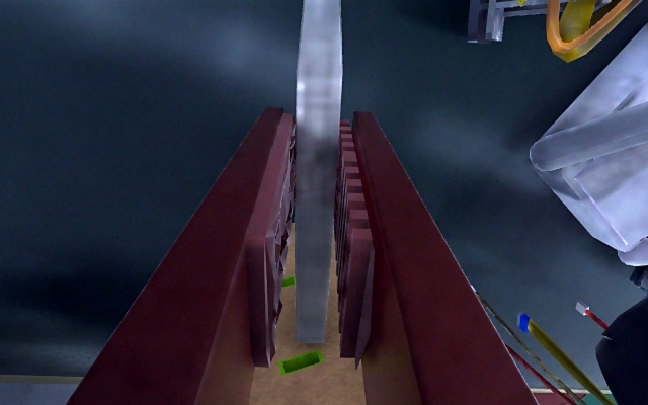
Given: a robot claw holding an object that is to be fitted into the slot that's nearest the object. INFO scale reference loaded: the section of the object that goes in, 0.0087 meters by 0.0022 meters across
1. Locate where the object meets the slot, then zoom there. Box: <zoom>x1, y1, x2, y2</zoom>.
<zoom>240, 255, 390, 405</zoom>
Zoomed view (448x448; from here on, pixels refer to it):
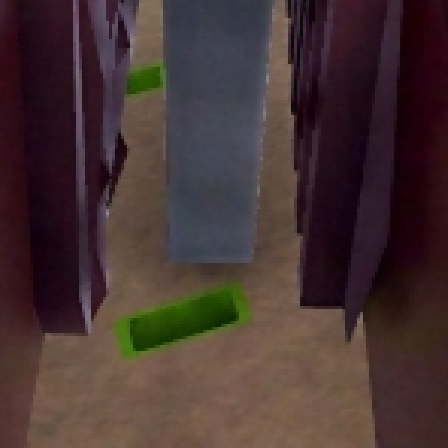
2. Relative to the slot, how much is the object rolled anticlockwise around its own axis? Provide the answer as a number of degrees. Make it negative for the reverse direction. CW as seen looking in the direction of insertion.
-14.6
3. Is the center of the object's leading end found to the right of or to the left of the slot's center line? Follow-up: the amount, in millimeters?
3.7 mm right
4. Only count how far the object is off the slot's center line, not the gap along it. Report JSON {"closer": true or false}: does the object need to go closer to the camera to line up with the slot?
{"closer": true}
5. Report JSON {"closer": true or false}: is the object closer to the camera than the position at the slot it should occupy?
{"closer": false}
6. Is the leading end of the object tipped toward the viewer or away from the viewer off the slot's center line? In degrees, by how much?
2.6 degrees away
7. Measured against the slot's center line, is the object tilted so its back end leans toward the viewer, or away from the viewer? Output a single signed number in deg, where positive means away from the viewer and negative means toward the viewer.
-2.6
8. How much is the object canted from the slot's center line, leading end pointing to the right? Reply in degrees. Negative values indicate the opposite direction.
-8.1
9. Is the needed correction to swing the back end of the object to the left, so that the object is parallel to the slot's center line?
Yes
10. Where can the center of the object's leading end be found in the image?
[210, 254]
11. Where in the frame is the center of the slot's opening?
[183, 320]
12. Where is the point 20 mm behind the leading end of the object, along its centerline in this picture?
[217, 106]
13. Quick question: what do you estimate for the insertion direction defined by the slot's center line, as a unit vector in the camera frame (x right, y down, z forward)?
[0.10, 0.86, 0.51]
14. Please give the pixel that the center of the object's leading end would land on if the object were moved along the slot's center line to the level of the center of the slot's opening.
[212, 263]
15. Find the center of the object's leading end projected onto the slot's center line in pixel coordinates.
[181, 310]
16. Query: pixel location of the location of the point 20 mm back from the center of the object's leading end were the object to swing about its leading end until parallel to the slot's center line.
[184, 104]
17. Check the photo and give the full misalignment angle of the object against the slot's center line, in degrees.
8.5
